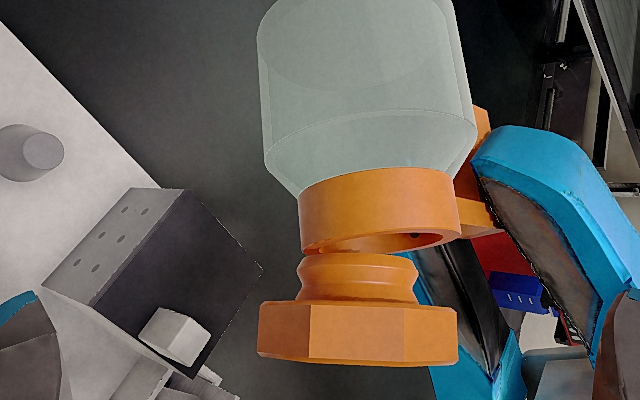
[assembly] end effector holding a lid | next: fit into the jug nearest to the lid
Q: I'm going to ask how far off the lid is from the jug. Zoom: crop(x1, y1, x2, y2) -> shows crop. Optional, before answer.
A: crop(220, 100, 520, 400)
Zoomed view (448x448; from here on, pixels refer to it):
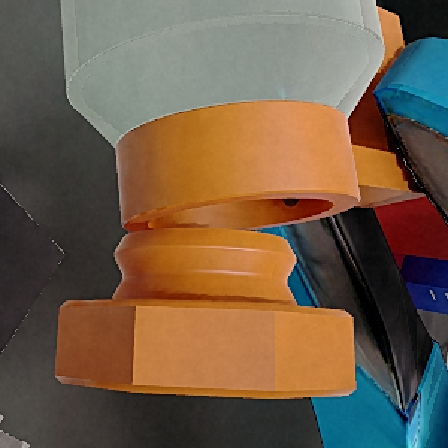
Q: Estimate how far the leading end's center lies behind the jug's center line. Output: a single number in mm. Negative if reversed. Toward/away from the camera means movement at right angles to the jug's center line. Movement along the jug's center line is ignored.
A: -1
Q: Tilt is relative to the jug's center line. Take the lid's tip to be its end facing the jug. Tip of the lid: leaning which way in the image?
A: Right
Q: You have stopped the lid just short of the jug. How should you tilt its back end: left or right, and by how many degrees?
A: Right, 7°
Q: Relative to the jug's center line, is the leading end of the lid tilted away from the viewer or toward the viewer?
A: Away
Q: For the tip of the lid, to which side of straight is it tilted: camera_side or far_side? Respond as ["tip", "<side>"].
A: ["tip", "far_side"]
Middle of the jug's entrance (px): (239, 216)
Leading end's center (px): (204, 241)
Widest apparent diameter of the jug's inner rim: 188 px
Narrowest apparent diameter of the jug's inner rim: 28 px
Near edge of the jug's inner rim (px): (240, 200)
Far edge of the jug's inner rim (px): (238, 229)
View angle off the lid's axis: 82°
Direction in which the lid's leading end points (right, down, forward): [0.04, -0.96, 0.27]
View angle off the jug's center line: 82°
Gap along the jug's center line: 4 mm
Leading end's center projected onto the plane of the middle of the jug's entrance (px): (202, 219)
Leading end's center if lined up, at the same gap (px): (242, 237)
